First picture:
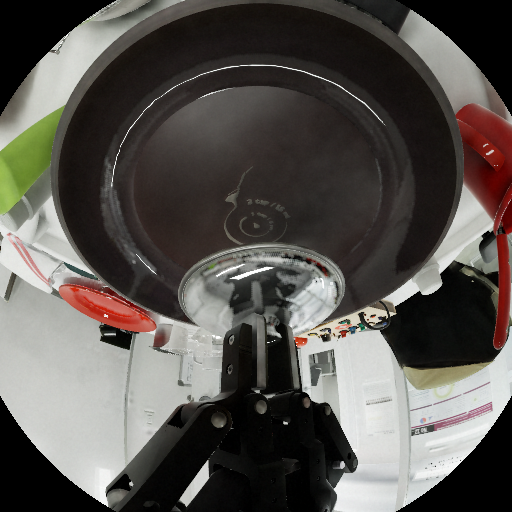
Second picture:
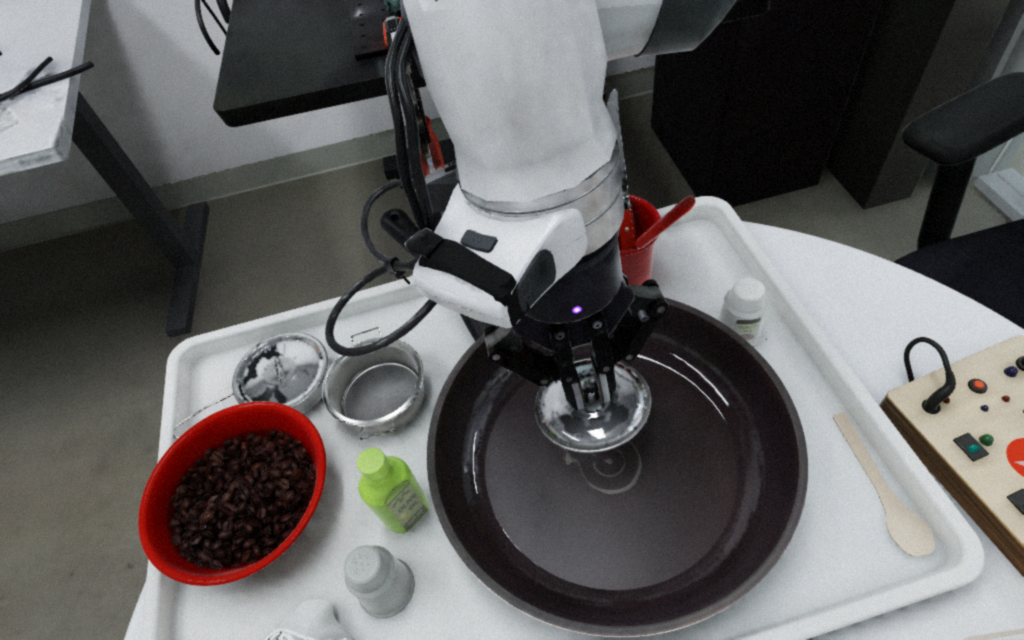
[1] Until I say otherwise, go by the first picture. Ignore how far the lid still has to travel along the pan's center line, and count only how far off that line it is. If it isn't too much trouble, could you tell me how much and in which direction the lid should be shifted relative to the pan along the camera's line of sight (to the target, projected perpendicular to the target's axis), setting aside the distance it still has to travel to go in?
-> 15.6 mm away from the camera

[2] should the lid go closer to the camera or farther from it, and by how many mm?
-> farther from the camera, 15.6 mm

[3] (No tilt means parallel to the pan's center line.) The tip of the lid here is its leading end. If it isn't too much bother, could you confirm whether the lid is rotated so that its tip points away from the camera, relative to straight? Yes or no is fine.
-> Yes

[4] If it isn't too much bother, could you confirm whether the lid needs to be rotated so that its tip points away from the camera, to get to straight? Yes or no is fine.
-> No

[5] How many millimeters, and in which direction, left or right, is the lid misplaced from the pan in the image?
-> 1.1 mm, right

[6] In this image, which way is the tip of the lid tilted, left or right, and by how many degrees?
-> Left, 2 degrees
